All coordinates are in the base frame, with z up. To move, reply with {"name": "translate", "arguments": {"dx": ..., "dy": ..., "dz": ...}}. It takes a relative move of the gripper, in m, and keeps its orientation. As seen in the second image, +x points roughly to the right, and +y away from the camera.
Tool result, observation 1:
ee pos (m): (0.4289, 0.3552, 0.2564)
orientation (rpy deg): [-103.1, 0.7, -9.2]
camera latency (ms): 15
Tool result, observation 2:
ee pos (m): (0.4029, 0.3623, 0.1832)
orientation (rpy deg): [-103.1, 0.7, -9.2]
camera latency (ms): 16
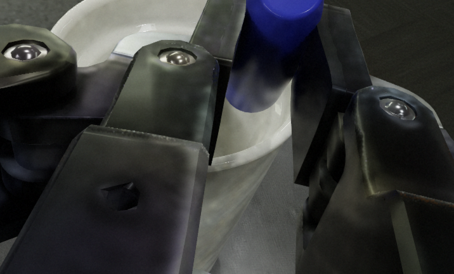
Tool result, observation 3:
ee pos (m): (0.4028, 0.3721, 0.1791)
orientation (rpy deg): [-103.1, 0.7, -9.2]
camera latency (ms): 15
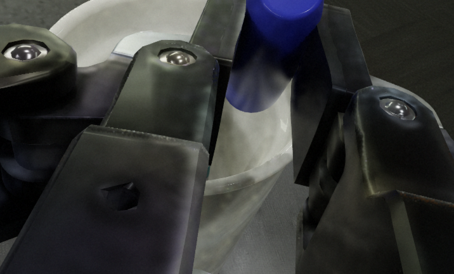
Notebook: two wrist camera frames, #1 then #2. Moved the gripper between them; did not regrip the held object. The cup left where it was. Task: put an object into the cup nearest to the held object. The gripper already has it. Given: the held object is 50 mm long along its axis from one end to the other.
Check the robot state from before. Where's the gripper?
(0.4028, 0.3721, 0.1791)
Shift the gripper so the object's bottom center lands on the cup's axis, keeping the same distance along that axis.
{"name": "translate", "arguments": {"dx": -0.0210, "dy": 0.0109, "dz": 0.0000}}
